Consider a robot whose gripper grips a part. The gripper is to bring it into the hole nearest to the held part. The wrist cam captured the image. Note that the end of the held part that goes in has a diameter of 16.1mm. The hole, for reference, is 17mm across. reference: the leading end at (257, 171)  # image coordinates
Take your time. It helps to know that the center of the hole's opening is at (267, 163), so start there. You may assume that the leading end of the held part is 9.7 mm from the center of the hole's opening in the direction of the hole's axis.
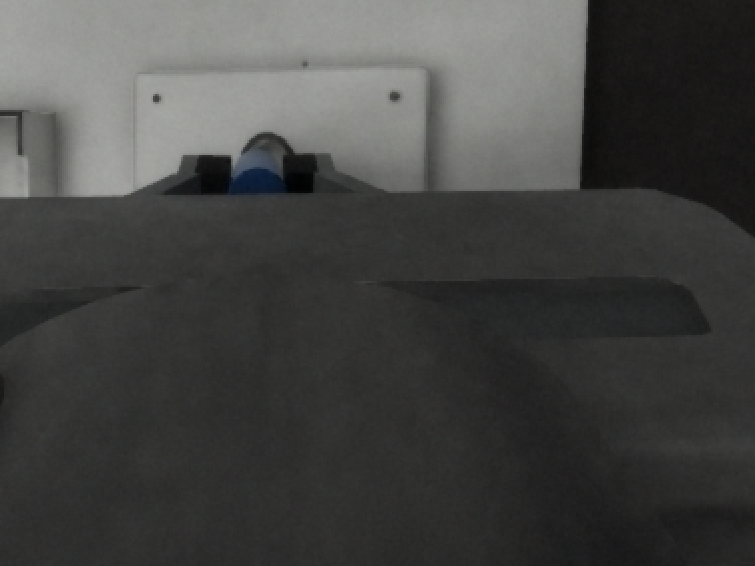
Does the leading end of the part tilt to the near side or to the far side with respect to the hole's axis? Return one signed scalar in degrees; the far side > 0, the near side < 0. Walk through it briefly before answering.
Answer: Leading end at (257, 171)
30 mm back along its center line: (257, 186)
If it were straight, that would be at (220, 176)
The difference has a component of 32.5 px to the near side
At about 3.1 px/mm, that's 32.5 / 3.1 = 10.5 mm
Its back end leans asin(10.5 / 30) = 20° that way, so its leading end points to the far side
=> +20
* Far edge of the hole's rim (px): (245, 166)
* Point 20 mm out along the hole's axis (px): (245, 165)
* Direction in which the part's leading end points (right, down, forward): [-0.05, -0.15, 0.99]
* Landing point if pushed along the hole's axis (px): (266, 170)
